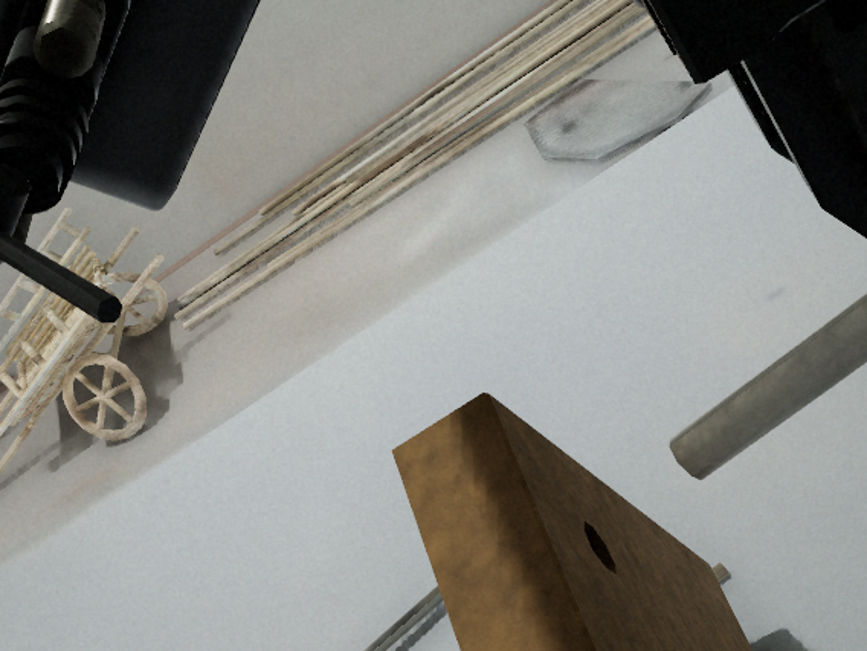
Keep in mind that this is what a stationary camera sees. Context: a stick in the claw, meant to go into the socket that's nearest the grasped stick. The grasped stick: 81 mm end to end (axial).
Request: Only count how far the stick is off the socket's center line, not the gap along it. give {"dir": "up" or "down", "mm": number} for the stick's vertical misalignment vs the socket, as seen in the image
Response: {"dir": "up", "mm": 5}
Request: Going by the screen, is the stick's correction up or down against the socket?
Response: The correction is down on the screen.
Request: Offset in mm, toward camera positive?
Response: 1 mm
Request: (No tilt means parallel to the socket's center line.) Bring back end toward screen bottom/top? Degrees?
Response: Toward screen bottom, 6.2°
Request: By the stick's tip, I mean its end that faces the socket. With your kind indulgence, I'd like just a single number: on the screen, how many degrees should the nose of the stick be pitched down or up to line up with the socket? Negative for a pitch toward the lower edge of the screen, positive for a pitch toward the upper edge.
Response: +6.2°
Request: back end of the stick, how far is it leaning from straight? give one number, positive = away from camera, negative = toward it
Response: -8.7°
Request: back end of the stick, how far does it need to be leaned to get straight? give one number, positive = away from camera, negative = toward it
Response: +8.7°
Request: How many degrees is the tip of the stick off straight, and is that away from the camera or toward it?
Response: 8.7°, away from the camera
